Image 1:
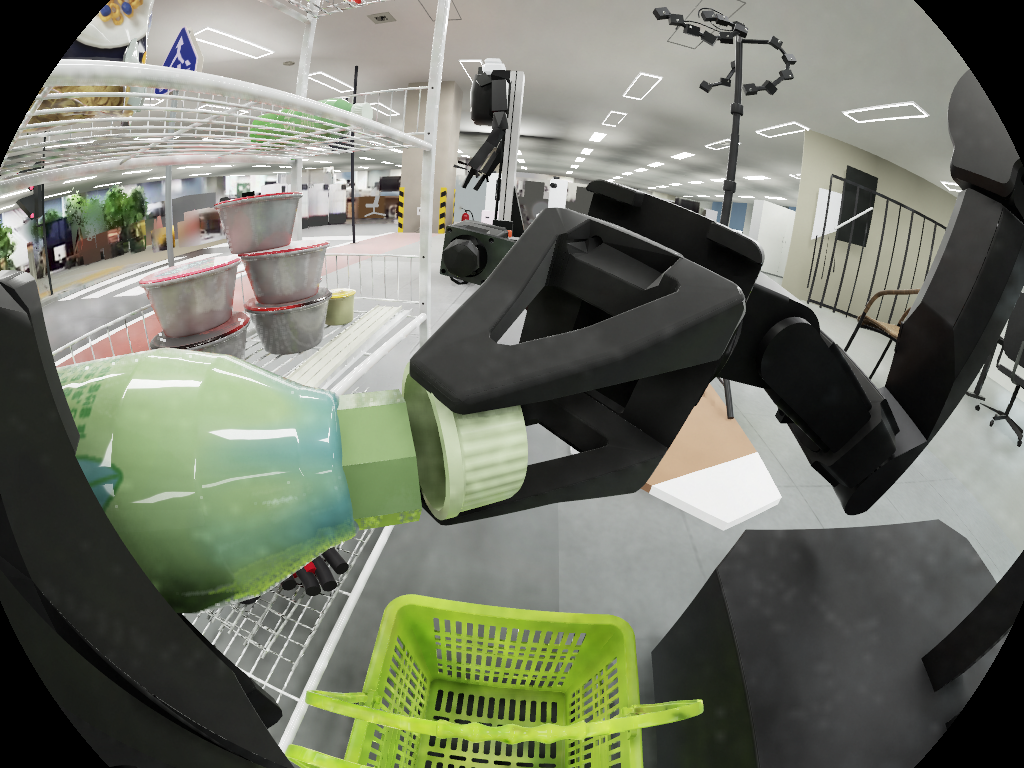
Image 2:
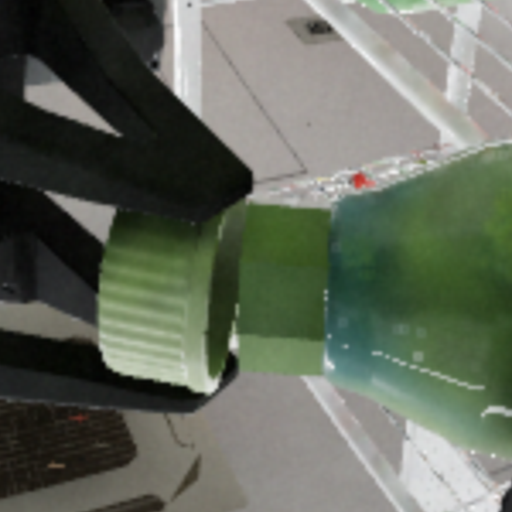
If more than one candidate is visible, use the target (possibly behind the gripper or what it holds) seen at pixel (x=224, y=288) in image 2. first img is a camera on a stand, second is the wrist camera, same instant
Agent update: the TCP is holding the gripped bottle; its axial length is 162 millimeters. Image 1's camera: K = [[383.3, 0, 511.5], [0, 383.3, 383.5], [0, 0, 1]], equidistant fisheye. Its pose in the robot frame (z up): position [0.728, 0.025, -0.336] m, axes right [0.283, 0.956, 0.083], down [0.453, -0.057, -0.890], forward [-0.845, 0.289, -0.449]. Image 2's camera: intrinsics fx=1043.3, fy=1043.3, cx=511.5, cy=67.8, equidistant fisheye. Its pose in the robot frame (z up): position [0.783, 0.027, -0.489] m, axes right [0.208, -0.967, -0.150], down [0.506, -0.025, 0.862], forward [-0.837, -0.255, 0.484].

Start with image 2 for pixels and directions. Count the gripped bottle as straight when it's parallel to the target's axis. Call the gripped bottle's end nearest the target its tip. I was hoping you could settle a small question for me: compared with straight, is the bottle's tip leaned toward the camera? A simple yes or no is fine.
Yes

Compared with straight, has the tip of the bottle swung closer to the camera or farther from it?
closer

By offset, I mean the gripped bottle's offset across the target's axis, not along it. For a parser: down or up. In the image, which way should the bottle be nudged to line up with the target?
down

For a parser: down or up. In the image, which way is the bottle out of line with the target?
up

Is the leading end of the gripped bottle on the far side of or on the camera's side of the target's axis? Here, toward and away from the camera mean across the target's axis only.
camera's side

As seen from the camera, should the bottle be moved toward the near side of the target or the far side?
far

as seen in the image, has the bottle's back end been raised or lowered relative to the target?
it's been raised.

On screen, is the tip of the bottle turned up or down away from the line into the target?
down

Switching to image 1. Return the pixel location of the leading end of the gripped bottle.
(408, 455)

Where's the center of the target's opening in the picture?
(422, 441)

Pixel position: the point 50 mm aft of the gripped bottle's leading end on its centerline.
(179, 481)

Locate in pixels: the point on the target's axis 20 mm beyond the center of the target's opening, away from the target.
(323, 460)

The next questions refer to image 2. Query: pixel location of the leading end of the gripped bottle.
(245, 281)

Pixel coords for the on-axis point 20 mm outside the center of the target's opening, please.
(355, 307)

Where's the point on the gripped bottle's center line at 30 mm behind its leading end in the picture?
(444, 294)

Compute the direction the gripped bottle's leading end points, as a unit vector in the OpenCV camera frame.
[-0.98, -0.08, -0.16]

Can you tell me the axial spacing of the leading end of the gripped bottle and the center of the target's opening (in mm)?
3.2 mm

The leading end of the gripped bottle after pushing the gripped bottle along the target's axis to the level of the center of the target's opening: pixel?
(224, 278)

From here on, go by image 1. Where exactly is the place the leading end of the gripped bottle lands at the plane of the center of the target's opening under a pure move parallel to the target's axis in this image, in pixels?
(423, 452)

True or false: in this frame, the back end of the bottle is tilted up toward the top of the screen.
True

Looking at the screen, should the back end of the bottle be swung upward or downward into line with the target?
downward

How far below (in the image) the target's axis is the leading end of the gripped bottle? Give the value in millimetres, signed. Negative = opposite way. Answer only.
2.1
